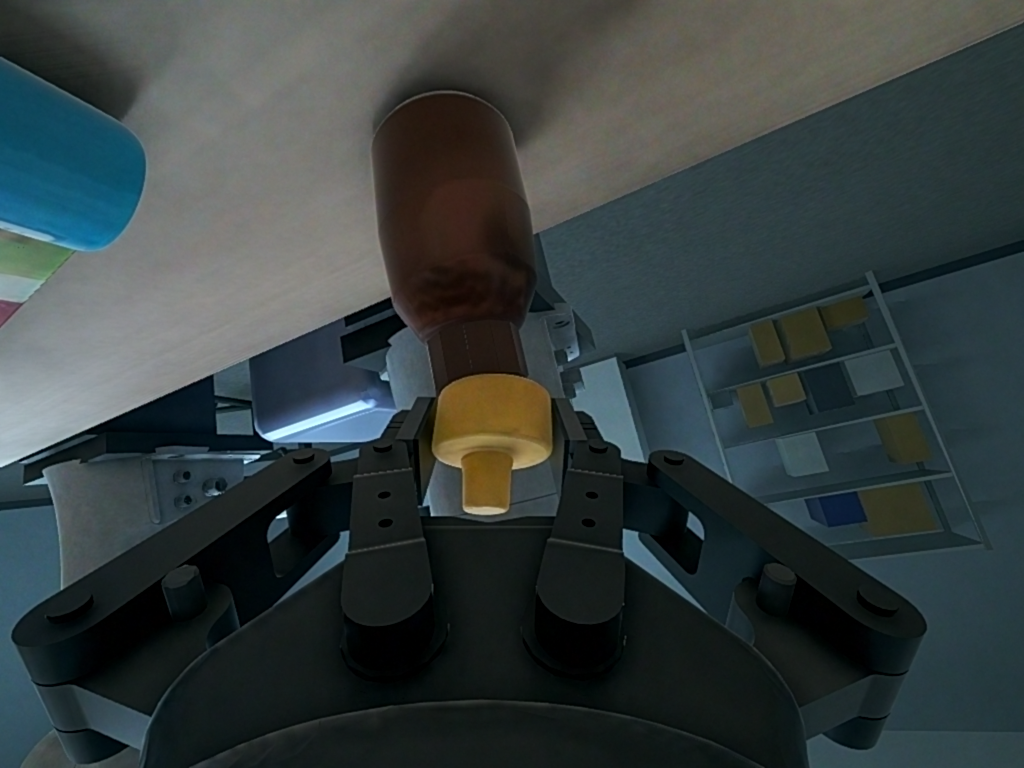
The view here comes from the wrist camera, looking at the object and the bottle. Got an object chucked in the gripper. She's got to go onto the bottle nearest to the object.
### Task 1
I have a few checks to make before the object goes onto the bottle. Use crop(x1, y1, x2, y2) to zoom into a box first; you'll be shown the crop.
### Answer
crop(410, 300, 640, 530)
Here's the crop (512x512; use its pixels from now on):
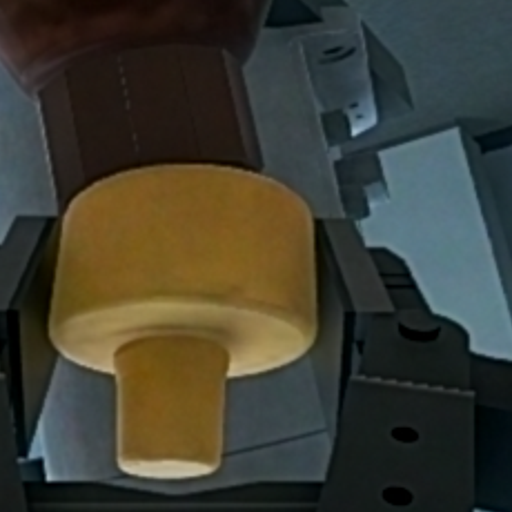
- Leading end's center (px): [188, 219]
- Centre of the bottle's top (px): [160, 190]
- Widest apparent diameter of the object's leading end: 247 px
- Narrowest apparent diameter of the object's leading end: 105 px
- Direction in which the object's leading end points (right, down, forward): [-0.01, -0.89, 0.45]
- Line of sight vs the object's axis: 65 degrees
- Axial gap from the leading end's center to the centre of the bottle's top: 6.1 mm
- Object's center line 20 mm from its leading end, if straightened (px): [214, 340]
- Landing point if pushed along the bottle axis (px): [181, 183]

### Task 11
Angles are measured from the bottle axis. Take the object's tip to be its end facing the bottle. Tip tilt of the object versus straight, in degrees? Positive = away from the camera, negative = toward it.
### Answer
+14°

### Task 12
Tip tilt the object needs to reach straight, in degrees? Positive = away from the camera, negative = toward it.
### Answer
-14°

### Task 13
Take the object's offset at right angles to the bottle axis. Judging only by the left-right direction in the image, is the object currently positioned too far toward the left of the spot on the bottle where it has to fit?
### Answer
No

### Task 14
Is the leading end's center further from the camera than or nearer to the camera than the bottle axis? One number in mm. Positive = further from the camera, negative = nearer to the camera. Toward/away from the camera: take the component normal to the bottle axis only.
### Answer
-2.3

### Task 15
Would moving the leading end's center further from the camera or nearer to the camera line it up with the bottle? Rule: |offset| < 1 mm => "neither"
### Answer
Further

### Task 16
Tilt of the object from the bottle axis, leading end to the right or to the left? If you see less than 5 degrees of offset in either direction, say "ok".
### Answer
Right

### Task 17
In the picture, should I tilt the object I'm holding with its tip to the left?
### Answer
Yes
